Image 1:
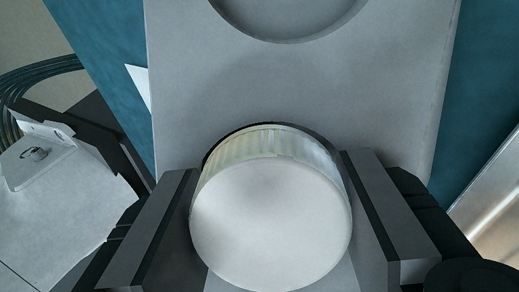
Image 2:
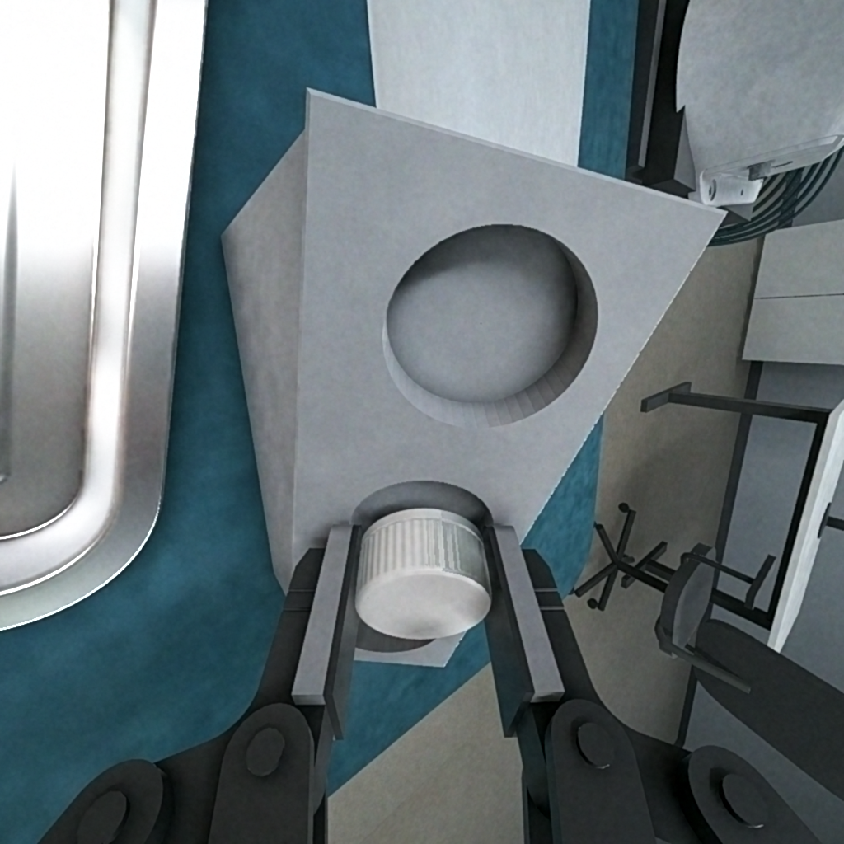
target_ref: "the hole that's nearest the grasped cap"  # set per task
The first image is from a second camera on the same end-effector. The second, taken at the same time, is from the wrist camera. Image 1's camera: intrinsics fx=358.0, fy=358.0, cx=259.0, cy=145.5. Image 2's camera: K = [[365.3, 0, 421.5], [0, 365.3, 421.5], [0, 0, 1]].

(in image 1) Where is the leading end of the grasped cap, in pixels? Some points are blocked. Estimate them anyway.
(270, 190)

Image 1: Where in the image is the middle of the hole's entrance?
(272, 196)

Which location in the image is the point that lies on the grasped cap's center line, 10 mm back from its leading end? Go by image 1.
(270, 213)

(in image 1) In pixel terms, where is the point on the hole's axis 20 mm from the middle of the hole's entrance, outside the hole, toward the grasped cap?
(274, 248)

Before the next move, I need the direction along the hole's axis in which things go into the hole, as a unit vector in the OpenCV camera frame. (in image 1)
[0.02, -0.37, 0.93]

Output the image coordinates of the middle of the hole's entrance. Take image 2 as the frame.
(421, 531)

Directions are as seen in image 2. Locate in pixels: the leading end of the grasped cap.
(422, 548)

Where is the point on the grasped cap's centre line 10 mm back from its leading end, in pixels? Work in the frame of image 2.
(423, 583)

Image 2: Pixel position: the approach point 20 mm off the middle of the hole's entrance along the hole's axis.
(422, 606)

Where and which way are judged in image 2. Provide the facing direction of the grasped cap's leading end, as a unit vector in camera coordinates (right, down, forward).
[-0.02, -0.59, 0.81]

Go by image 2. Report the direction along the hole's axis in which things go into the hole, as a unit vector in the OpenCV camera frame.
[-0.01, -0.59, 0.81]

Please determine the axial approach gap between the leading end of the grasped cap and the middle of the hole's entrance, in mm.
2.8

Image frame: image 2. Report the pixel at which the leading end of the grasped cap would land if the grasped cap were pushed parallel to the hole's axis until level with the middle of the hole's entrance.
(421, 539)

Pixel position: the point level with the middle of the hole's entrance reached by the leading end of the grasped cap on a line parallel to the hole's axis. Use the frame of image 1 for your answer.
(270, 184)

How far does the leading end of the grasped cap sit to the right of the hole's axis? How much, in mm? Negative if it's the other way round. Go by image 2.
0.1

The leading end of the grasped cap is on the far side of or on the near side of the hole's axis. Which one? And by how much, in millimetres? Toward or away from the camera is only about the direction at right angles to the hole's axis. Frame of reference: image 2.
3.3 mm to the far side

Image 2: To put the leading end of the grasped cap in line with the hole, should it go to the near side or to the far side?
Near side
